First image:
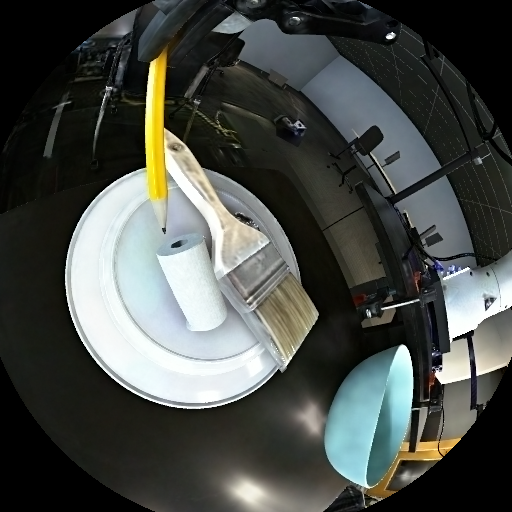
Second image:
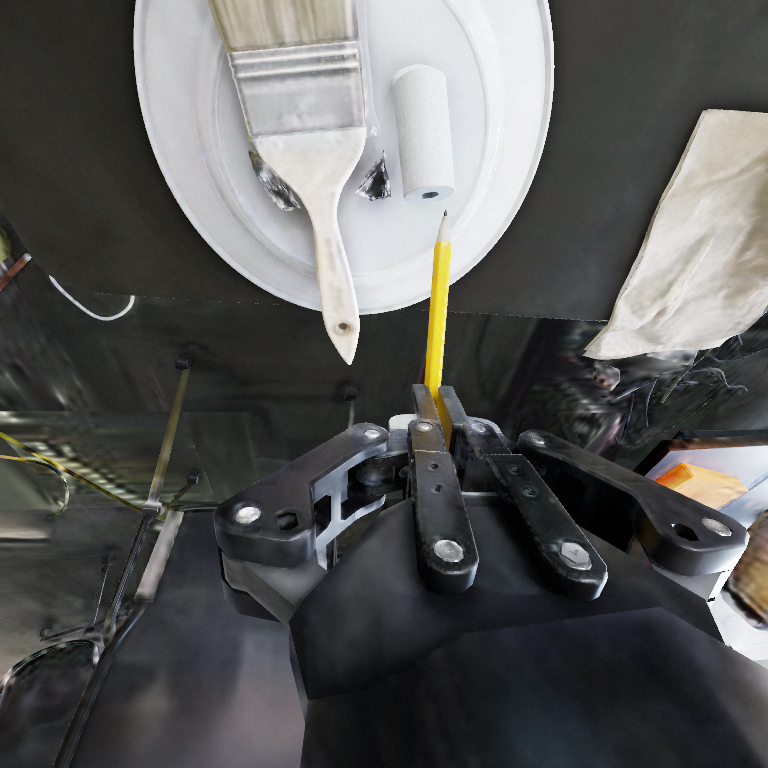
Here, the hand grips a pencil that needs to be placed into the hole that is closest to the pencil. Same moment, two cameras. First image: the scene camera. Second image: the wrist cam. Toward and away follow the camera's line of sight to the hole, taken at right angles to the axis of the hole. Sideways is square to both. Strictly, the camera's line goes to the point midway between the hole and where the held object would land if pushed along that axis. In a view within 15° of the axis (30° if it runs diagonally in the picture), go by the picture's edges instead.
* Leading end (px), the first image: (164, 234)
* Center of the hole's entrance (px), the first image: (179, 243)
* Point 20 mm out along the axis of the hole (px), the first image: (165, 197)
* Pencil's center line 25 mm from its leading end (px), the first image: (156, 168)
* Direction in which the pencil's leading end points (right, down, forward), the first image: [0.07, 0.94, 0.34]
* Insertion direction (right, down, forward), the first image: [0.16, 0.87, 0.47]
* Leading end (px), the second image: (445, 209)
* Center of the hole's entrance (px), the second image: (429, 195)
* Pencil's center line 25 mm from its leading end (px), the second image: (441, 271)
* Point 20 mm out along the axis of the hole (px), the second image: (433, 244)
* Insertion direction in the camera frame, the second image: [-0.12, -0.98, -0.16]
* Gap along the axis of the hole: 7.2 mm
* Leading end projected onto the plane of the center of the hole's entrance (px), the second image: (444, 191)
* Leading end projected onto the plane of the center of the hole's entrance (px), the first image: (170, 251)

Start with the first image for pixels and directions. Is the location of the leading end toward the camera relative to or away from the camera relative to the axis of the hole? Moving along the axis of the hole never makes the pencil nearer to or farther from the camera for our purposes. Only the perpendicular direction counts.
Toward

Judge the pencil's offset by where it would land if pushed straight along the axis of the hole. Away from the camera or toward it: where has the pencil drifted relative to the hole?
Toward it

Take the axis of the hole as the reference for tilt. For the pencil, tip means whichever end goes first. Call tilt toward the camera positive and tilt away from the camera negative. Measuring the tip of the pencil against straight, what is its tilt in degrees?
+5°

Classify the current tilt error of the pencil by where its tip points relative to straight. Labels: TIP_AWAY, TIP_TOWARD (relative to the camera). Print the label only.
TIP_TOWARD

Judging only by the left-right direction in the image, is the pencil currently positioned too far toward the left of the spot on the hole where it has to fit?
Yes

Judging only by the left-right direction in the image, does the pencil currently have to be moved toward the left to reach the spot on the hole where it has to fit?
No

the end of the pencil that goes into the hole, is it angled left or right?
left

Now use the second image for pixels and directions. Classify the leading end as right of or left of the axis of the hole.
Right

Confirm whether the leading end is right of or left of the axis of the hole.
Right
